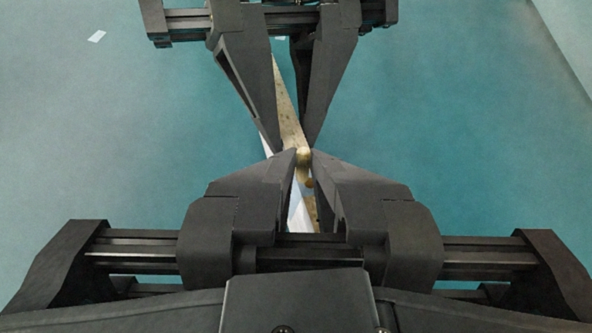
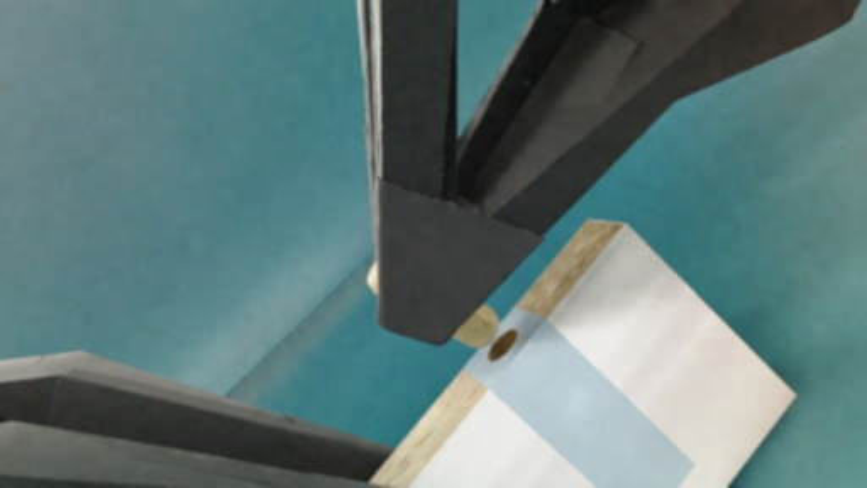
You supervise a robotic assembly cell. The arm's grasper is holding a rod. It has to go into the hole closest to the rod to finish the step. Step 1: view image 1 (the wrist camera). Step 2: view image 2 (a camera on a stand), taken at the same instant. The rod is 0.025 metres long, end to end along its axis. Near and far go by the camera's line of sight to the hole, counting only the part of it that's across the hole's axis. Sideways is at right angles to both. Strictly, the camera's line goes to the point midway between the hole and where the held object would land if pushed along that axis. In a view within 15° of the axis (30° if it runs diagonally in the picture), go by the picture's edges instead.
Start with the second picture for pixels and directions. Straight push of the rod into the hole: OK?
No. Swing the rod's back end 9.9° up in the image and 6.1° away from the camera, pivoting on its leading end. Shift the rod 6.7 mm away from the camera. Then slide it straight in.
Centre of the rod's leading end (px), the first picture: [301, 179]
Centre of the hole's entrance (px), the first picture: [310, 182]
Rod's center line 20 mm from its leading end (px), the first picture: [303, 156]
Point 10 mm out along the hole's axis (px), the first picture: [313, 174]
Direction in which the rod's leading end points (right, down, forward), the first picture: [-0.03, 0.65, 0.76]
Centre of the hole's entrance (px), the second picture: [502, 345]
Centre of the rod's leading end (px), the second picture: [488, 331]
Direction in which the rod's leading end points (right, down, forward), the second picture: [0.80, 0.49, 0.35]
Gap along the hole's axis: 6.8 mm
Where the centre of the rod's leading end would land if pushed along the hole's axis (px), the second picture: [513, 354]
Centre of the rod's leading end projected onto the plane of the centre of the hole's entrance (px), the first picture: [299, 184]
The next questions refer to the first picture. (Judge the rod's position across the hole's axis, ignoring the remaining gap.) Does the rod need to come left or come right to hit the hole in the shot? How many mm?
Right, 5.6 mm
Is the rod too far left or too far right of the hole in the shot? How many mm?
Left, 5.6 mm
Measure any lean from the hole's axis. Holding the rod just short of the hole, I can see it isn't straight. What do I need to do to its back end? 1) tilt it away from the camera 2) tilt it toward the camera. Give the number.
2
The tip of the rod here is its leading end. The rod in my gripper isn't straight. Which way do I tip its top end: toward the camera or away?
Toward the camera.
